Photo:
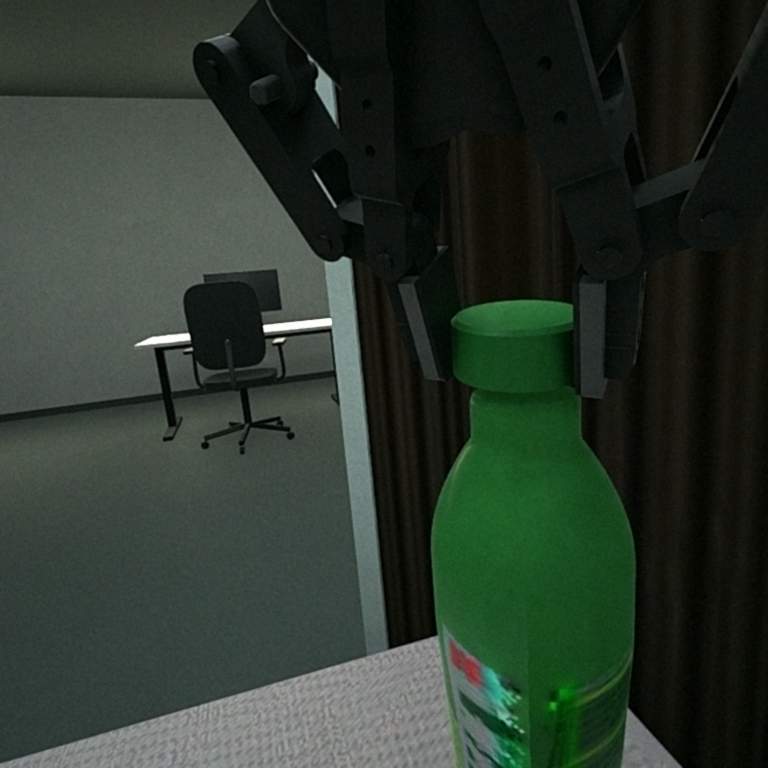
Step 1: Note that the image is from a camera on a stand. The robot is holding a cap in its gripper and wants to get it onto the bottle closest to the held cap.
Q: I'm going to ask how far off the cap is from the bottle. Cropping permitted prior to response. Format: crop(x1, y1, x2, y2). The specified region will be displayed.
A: crop(420, 230, 630, 440)
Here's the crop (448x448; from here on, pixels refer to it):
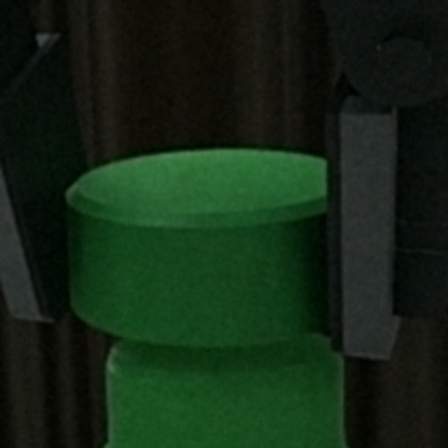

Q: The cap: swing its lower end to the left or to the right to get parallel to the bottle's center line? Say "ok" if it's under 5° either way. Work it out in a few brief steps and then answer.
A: Lower end at (207, 294)
10 mm back along its center line: (208, 229)
If it were straight, that would be at (205, 227)
The difference has a component of 2.3 px to the right
At about 7.2 px/mm, that's 2.3 / 7.2 = 0.3 mm
Its top leans asin(0.3 / 10) = 2° that way, so its lower end points to the left
=> ok

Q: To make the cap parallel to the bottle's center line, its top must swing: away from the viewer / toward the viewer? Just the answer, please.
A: Away

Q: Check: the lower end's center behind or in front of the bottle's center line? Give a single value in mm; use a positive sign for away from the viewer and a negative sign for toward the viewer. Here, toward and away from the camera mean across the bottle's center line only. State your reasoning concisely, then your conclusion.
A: Lower end at (207, 294), bottle at (220, 346)
Gap along the axis ≈ 8.2 mm
Pushed straight on, it lands at (209, 349)
Its miss has a component of 2.1 px toward the viewer
Scale that way ≈ 1.58 px/mm
Offset = 2.1 / 1.58 = 1.3 mm
=> -1.3

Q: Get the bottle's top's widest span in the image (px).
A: 232 px

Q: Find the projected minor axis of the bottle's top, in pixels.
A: 52 px

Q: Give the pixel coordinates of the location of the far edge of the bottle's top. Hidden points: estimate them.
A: (219, 323)

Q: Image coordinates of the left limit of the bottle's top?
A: (107, 349)

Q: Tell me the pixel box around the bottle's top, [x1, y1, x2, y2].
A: [108, 322, 340, 375]

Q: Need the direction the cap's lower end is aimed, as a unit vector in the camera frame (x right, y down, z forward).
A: [0.09, 0.93, 0.35]

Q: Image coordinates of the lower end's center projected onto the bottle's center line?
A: (219, 292)
